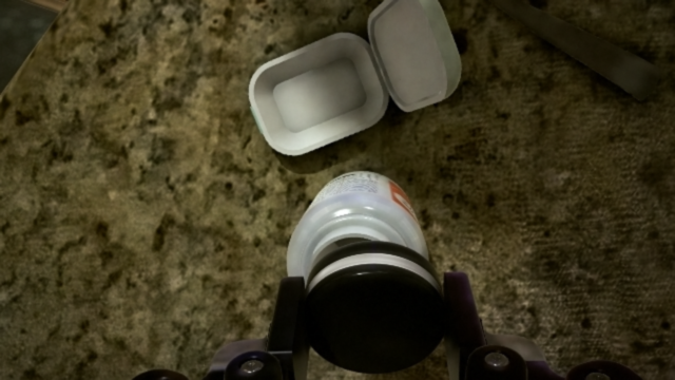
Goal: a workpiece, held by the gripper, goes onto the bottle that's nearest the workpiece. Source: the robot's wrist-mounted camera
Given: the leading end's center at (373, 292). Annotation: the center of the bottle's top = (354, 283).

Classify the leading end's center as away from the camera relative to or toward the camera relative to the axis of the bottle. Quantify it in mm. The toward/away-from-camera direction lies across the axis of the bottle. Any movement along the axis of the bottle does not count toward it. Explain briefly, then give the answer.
Leading end at (373, 292), bottle at (354, 283)
Gap along the axis ≈ 10.3 mm
Pushed straight on, it lands at (373, 282)
Its miss has a component of 1.8 px toward the camera
Scale that way ≈ 3.11 px/mm
Offset = 1.8 / 3.11 = 0.6 mm
Final answer: Toward, 0.6 mm

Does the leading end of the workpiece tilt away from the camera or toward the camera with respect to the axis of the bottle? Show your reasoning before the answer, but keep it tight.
If it were straight, the workpiece would be seen about 17° from end-on
It's seen about 44° from end-on
Its back end leans 44 - 17 = 27° away from the camera, so its leading end points toward the camera
Final answer: Toward
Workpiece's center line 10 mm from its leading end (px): (373, 317)
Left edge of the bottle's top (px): (304, 279)
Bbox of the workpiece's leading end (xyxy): [306, 239, 441, 339]
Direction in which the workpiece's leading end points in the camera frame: [0.04, -0.56, 0.83]
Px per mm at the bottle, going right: 3.2
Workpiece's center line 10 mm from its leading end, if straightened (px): (373, 303)
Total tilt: 26 degrees
